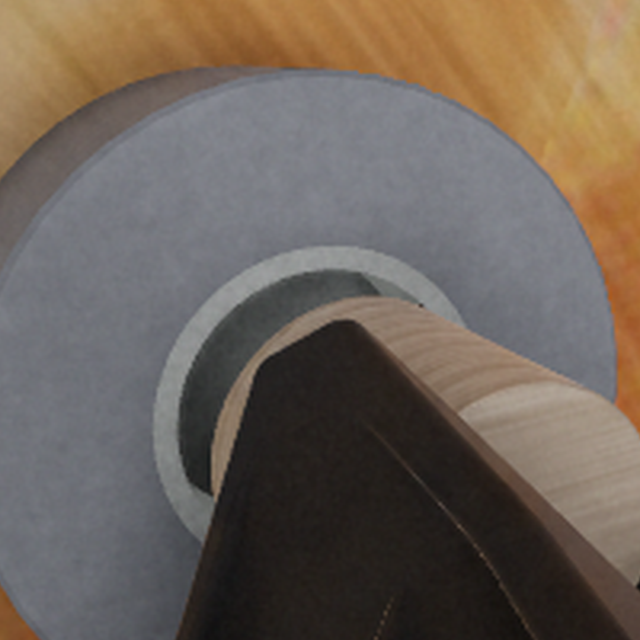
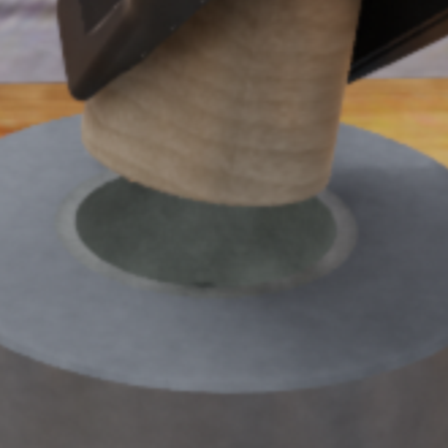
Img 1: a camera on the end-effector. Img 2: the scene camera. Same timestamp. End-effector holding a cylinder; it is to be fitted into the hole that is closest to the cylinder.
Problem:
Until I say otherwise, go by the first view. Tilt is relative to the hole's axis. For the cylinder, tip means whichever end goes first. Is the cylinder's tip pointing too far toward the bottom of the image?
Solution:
No
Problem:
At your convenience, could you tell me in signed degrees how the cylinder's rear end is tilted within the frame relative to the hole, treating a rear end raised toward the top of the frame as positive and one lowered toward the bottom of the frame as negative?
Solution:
-5°
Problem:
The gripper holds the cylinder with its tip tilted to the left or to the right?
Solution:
The tip is tilted to the left.
